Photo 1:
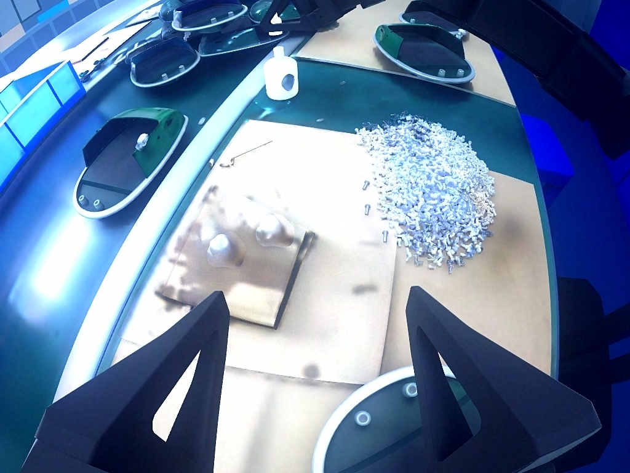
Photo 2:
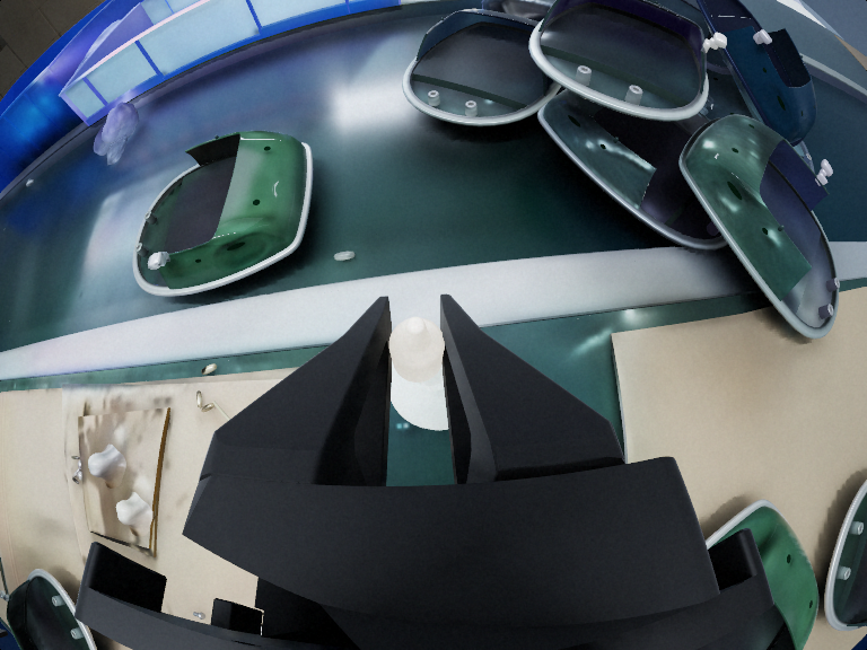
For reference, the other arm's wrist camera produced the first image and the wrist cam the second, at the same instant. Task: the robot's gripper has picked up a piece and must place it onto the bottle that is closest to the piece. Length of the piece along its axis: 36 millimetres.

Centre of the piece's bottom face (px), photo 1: [275, 33]
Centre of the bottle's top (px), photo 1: [278, 48]
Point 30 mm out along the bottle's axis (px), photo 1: [275, 27]
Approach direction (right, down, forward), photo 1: [0.03, 0.52, 0.85]
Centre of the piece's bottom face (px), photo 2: [417, 357]
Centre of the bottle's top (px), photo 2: [430, 370]
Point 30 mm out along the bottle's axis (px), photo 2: [422, 352]
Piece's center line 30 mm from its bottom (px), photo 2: [413, 330]
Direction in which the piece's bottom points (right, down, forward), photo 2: [0.00, 0.32, 0.95]
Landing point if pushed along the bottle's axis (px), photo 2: [424, 370]
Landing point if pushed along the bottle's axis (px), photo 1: [277, 48]
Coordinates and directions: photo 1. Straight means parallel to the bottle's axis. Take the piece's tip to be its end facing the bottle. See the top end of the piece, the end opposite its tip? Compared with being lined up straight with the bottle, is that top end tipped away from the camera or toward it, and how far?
Away from the camera, 5 degrees.
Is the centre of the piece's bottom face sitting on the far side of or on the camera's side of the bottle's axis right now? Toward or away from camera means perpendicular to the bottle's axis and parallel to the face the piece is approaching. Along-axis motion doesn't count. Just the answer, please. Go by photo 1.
Camera's side
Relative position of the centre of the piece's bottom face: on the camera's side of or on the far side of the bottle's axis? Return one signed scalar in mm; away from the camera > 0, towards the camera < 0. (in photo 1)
-2.0
